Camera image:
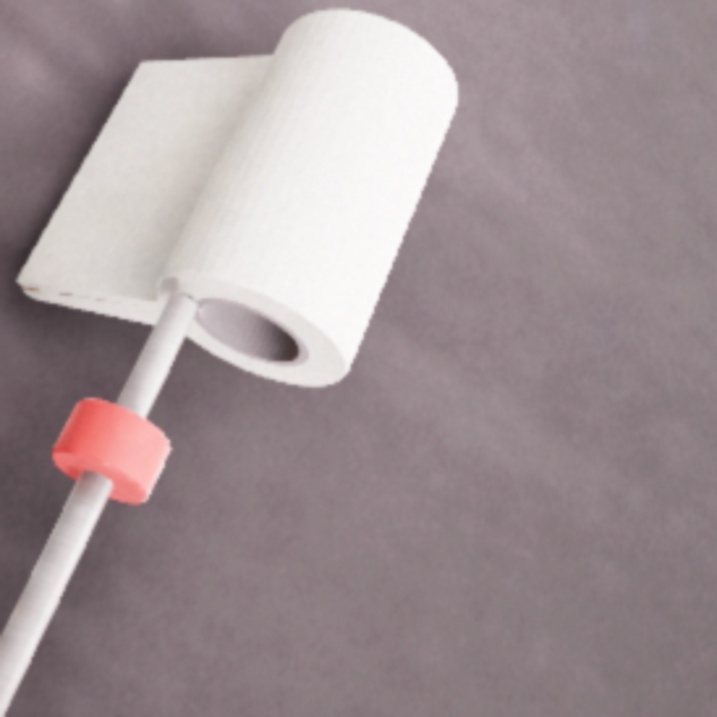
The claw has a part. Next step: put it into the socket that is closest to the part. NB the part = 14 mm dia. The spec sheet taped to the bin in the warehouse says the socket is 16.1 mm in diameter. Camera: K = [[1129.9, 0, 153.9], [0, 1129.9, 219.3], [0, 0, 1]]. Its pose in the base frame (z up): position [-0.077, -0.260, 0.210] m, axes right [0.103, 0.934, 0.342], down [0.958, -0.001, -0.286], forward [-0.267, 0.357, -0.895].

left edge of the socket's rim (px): (200, 309)
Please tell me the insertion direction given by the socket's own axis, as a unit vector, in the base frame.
[-0.84, 0.54, 0.00]
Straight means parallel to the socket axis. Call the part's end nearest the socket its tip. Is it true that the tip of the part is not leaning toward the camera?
Yes
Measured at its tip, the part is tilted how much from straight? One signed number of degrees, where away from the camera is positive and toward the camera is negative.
+2.9°
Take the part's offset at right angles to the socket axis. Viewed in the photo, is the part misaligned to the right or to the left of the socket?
Left
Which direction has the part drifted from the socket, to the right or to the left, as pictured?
It has drifted to the left.
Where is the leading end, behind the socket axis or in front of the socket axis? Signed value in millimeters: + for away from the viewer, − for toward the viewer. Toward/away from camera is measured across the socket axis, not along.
-7.8
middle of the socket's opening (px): (249, 333)
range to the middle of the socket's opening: 17.0 cm
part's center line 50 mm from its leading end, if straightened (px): (21, 632)
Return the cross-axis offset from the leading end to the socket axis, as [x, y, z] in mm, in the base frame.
[6.6, 10.2, -4.8]
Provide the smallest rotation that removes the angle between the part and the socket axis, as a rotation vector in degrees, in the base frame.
[2, 2, 0]
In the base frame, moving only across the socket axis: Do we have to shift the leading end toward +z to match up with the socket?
no
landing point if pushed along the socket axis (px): (192, 283)
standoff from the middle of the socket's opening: 2.4 mm
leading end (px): (186, 297)
